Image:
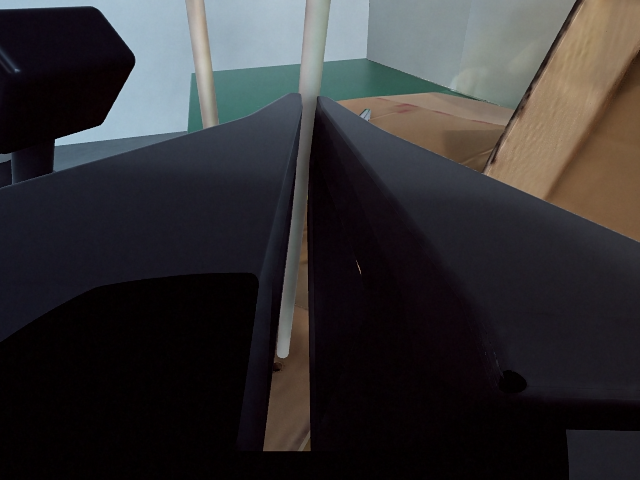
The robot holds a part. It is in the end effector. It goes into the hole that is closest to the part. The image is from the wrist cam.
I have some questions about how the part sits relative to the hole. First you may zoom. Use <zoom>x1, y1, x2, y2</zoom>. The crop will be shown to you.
<zoom>210, 260, 340, 390</zoom>
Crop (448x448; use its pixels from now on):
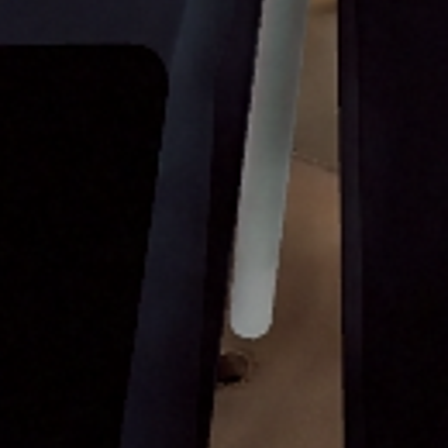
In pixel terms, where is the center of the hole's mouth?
(228, 368)
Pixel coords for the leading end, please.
(250, 323)
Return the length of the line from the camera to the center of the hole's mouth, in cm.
16.2 cm
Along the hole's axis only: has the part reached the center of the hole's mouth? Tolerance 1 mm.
No
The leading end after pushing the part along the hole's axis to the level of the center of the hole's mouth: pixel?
(253, 350)
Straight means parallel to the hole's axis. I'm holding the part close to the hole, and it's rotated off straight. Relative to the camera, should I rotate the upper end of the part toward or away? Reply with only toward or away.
away
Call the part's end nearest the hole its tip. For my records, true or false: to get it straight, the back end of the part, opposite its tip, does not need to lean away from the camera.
False
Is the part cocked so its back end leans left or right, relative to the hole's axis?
Right
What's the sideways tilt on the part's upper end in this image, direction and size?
Right, 7°
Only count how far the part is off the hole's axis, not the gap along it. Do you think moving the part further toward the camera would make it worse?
No
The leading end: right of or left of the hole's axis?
Right
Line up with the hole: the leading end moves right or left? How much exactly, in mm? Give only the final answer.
3 mm left
